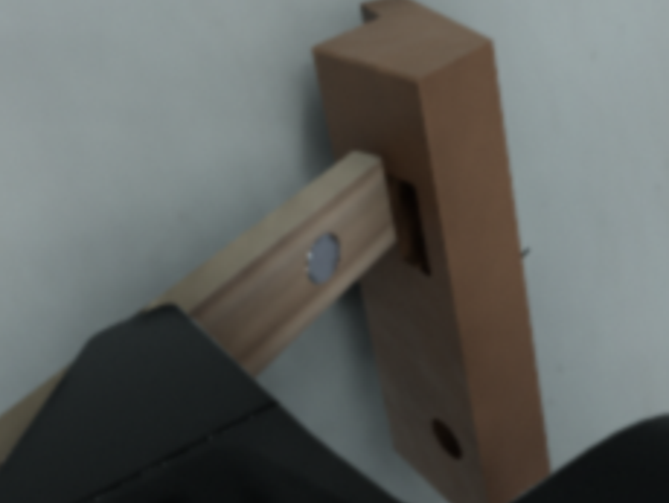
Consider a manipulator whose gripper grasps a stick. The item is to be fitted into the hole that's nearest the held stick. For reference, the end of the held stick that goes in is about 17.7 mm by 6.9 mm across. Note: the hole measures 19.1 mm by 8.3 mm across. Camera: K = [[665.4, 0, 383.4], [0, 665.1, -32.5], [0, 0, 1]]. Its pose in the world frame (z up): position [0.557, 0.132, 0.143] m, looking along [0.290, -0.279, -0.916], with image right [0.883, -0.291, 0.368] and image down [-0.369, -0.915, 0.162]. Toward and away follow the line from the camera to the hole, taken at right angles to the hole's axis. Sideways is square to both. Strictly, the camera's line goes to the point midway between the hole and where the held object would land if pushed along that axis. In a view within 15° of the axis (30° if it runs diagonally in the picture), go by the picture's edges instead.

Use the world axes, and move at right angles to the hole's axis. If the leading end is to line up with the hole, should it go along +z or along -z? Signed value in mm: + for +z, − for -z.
+5.9
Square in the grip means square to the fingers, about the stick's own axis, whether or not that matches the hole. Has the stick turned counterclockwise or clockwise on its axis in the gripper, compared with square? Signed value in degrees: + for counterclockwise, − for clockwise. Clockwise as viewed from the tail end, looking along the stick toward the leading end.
+3
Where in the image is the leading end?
x=375, y=195
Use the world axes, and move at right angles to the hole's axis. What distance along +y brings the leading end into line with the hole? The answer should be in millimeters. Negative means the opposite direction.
-4.8
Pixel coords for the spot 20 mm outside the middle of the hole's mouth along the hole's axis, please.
x=320, y=285
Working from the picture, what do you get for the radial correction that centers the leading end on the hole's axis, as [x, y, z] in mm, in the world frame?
[1.4, -4.8, 5.9]
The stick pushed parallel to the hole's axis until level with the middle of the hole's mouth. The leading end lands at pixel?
x=381, y=191
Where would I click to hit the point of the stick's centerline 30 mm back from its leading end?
x=256, y=298
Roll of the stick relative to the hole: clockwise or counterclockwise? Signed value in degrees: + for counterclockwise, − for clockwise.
+1
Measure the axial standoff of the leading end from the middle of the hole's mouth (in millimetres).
1.5 mm
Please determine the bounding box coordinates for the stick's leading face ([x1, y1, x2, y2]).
[353, 149, 397, 240]
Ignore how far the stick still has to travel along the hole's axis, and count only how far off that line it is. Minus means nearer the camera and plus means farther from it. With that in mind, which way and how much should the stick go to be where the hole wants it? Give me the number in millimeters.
-2.0 mm
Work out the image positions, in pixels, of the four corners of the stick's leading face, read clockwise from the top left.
x=353, y=149, x=381, y=156, x=397, y=240, x=370, y=230
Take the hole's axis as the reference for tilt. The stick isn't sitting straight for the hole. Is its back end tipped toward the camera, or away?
Toward
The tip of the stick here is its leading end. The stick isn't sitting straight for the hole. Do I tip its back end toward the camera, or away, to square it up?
Away
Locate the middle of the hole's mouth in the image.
x=407, y=224
